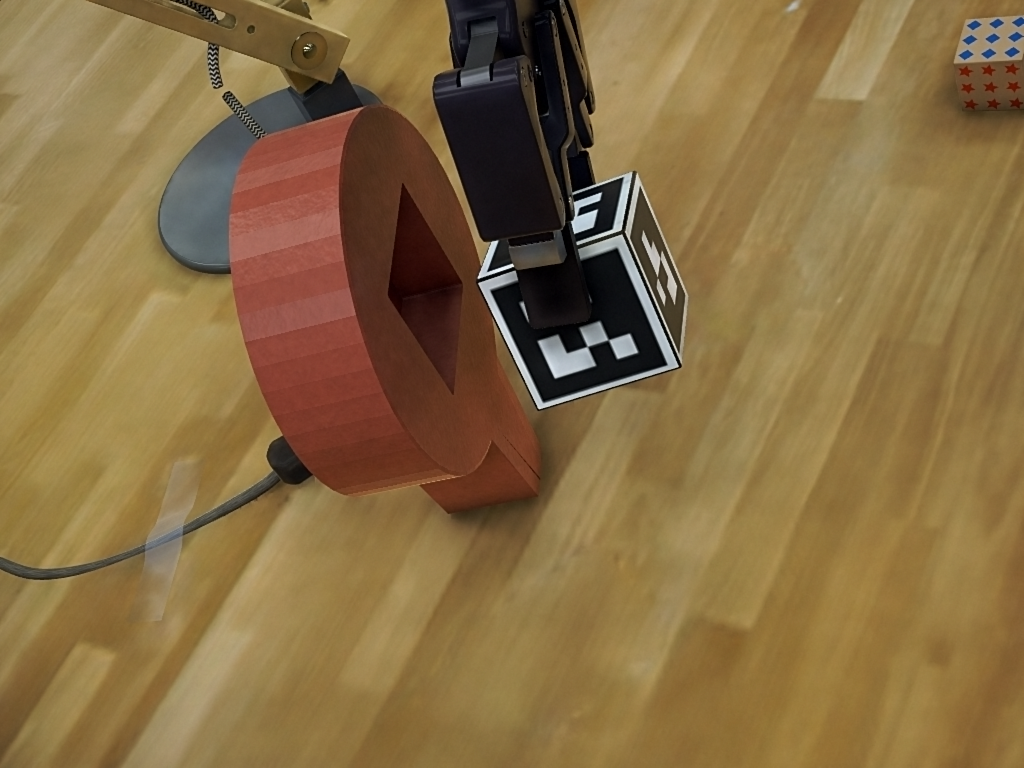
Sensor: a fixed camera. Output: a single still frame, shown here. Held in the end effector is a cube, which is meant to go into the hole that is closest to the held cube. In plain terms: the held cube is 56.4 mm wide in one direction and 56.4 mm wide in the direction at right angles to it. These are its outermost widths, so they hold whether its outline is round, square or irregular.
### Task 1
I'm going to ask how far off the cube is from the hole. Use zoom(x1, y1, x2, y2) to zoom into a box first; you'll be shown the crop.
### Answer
zoom(230, 40, 780, 590)
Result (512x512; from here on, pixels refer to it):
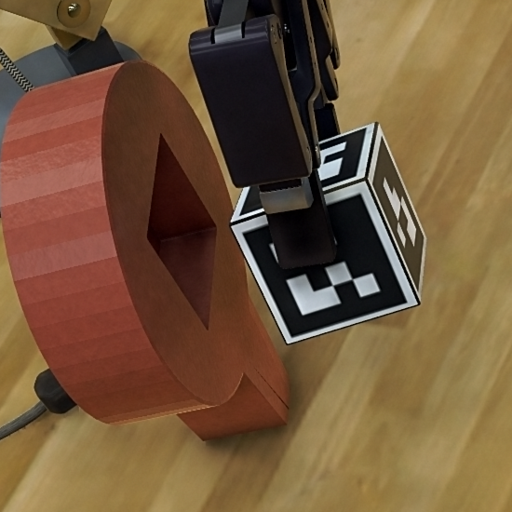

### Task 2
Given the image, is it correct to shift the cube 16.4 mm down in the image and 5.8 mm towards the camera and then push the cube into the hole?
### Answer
No. That move goes the wrong way. Tilt the cube's back end 4.6° down in the image, pivoting on its leading end. Twist it 20.9° counterclockwise, as seen from its back end. Move the cube 16.4 mm up in the image and 5.8 mm towards the camera. Then push it straight in.

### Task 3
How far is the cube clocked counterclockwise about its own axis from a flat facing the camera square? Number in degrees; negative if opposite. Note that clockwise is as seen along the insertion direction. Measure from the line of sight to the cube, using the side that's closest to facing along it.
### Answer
22.7

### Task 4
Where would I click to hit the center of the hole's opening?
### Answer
(184, 232)

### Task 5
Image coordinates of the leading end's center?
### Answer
(267, 253)

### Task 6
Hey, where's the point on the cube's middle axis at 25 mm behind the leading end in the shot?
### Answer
(324, 235)

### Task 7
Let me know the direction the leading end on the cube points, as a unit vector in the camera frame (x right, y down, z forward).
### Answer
[-0.91, 0.28, 0.32]

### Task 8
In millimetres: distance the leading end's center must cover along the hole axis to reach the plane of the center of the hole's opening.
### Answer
30.4 mm

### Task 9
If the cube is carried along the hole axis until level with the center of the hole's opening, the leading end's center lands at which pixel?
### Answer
(198, 270)

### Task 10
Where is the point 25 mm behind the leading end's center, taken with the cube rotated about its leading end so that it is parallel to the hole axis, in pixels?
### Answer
(326, 239)

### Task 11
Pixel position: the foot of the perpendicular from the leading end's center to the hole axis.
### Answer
(254, 214)
